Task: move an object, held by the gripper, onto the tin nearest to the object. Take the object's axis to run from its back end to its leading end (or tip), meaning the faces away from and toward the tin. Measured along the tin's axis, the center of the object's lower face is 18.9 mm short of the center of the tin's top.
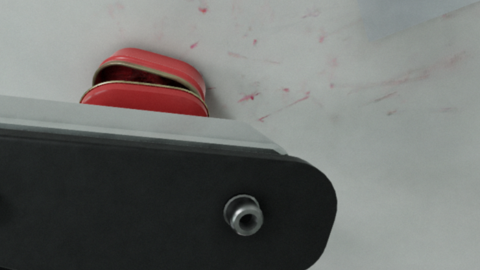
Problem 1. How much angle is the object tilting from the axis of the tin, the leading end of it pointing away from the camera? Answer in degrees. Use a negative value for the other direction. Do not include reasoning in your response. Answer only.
7
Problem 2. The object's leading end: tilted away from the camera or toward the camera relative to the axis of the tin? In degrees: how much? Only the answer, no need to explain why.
Away, 7°
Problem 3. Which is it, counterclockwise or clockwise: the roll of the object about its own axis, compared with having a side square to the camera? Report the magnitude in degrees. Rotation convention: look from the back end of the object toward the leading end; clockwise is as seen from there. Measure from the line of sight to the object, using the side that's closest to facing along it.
Clockwise, 2°
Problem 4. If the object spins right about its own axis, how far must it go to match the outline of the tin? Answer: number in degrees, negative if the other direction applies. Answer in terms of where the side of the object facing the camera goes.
0
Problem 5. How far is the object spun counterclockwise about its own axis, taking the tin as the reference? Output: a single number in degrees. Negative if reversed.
0
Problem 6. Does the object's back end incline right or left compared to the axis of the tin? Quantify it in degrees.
Right, 15°
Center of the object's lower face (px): [139, 157]
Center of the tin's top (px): [140, 138]
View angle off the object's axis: 49°
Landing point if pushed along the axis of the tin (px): [147, 140]
